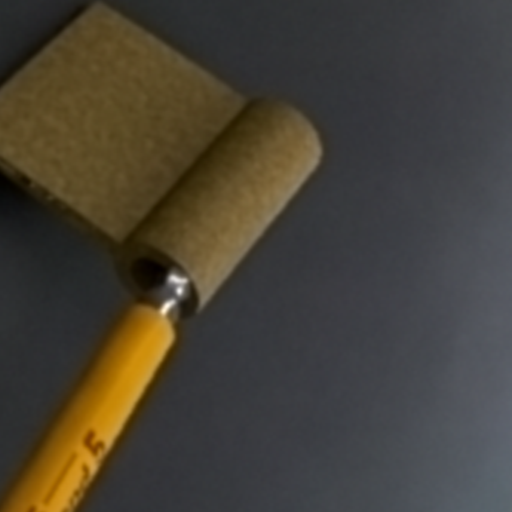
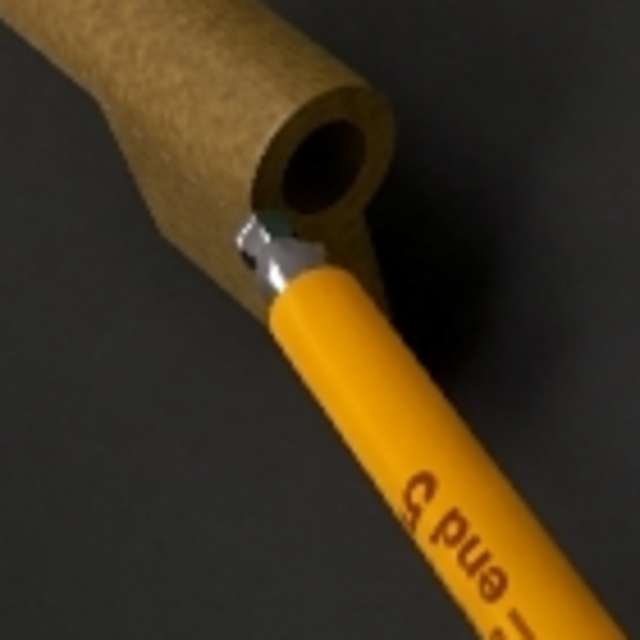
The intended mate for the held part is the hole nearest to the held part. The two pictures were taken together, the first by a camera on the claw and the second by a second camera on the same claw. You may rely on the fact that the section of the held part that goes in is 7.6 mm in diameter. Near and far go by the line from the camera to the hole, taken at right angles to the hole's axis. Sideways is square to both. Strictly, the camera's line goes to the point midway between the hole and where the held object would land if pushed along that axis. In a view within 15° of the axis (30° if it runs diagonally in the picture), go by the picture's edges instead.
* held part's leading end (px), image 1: (177, 277)
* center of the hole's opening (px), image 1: (155, 281)
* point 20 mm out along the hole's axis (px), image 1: (79, 371)
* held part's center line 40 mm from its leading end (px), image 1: (57, 473)
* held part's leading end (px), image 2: (256, 227)
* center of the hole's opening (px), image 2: (324, 168)
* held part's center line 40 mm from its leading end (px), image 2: (486, 543)
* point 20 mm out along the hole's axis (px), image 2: (482, 293)
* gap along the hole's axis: 3.0 mm
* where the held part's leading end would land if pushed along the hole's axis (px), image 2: (234, 208)
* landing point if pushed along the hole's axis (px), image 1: (188, 264)

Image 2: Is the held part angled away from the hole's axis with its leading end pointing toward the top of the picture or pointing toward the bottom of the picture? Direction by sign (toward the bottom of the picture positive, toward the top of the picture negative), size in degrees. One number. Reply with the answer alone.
-9.0

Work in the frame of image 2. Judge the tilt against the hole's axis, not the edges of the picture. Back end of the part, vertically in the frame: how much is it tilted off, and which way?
9.0°, down

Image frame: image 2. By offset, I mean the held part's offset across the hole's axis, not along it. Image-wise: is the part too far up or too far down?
Too far down

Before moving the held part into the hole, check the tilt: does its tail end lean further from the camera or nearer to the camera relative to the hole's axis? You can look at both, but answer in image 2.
nearer

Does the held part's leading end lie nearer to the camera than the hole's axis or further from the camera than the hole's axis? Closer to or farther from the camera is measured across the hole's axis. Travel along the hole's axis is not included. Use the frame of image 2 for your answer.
nearer
